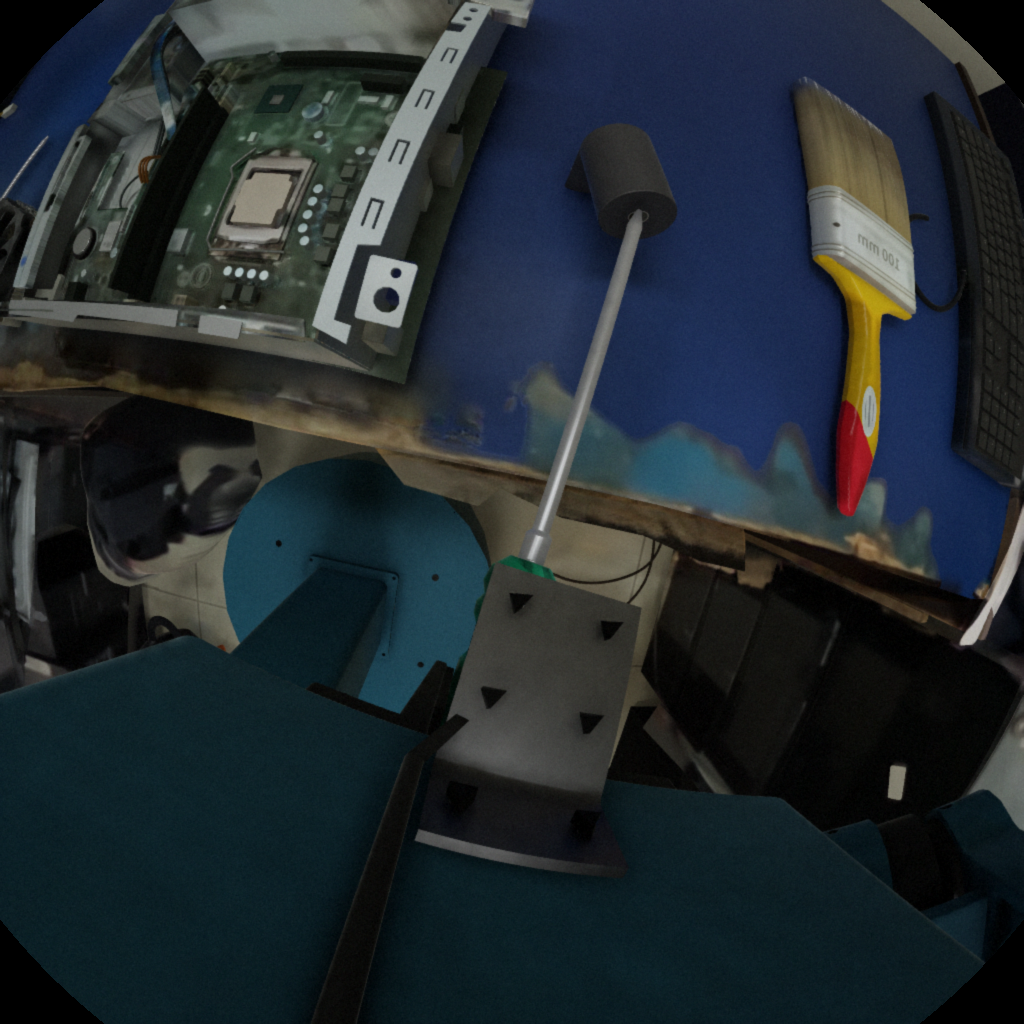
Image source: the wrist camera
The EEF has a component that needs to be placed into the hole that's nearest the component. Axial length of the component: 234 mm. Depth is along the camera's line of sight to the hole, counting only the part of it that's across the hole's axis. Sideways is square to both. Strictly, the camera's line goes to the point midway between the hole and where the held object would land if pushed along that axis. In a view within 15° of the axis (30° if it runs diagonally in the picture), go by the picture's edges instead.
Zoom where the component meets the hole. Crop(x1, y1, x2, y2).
crop(600, 150, 700, 250)
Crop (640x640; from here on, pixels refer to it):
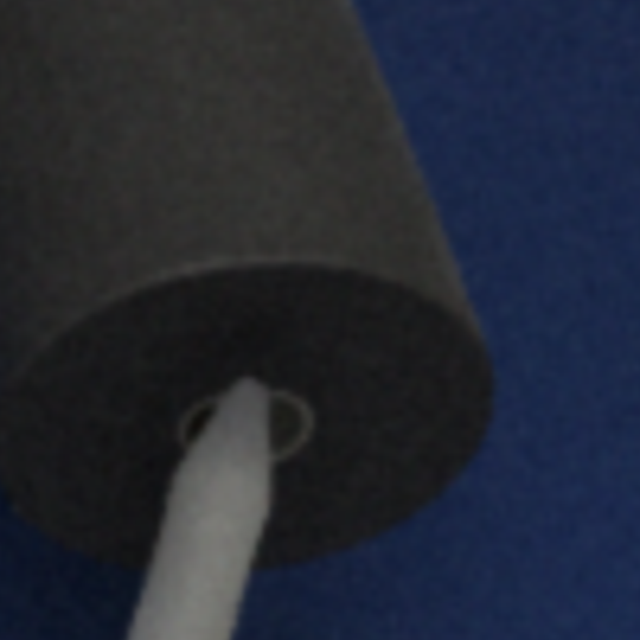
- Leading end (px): (252, 385)
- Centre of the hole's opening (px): (245, 428)
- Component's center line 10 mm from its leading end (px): (222, 483)
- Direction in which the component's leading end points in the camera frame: [0.32, -0.94, 0.06]
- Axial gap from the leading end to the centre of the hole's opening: 3 mm
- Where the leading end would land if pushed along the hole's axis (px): (243, 359)
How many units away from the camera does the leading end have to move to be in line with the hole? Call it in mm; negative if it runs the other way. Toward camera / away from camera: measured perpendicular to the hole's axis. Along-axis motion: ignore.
8
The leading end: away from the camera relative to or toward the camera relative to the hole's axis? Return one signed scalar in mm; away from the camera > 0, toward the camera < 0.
-8
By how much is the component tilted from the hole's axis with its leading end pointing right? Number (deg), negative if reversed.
22.1
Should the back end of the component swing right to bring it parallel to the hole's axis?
Yes
